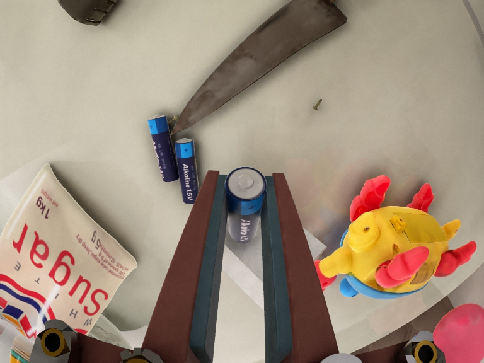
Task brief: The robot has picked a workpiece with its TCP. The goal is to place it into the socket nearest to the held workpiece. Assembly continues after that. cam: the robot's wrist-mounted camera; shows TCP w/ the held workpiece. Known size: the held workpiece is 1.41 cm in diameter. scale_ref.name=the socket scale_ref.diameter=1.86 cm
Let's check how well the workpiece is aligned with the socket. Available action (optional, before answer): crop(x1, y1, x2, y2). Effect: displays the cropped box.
crop(180, 150, 350, 320)
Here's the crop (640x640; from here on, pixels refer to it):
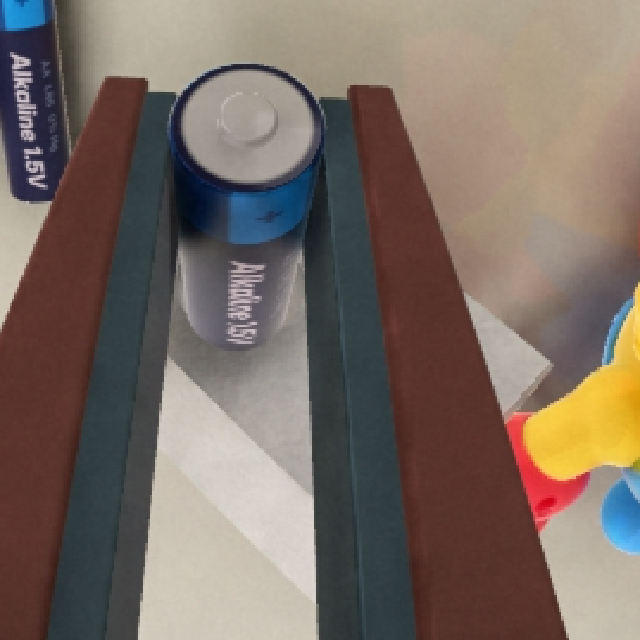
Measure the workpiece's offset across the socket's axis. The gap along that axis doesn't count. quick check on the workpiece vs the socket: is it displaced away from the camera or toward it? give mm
toward the camera, 5.3 mm
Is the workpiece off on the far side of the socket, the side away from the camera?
No
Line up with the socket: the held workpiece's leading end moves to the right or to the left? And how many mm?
0.5 mm right
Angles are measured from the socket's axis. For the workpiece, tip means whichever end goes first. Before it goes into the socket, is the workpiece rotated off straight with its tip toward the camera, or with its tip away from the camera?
It's rotated with its tip away from the camera.
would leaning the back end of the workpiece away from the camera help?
yes
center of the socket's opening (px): (240, 282)
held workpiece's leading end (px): (236, 303)
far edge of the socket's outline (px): (243, 228)
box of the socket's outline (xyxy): [176, 228, 304, 340]
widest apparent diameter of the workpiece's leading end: 102 px
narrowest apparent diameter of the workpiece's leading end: 94 px
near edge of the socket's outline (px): (237, 340)
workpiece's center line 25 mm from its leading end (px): (240, 232)
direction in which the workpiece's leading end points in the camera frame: [-0.02, 0.52, 0.86]
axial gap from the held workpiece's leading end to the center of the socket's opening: 3.2 mm
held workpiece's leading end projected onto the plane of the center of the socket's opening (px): (235, 314)
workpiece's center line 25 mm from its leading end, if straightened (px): (241, 203)
